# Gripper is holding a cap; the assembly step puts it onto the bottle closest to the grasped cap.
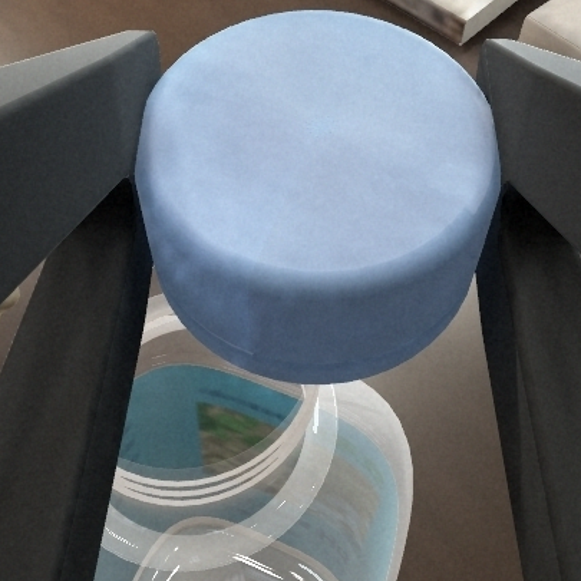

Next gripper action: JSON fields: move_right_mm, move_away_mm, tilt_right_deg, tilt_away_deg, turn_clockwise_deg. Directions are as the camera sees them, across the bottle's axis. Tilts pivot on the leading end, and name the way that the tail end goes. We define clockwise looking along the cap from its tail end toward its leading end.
{"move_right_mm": -12.3, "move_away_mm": -5.6, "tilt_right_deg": 2, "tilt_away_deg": 3, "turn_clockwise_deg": 0}
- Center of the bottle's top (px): [188, 340]
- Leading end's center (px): [314, 231]
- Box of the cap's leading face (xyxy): [153, 110, 475, 387]
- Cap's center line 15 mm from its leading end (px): [318, 131]
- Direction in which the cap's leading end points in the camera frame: [-0.02, 0.66, 0.75]
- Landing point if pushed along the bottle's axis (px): [309, 289]
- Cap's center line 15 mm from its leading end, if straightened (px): [324, 124]
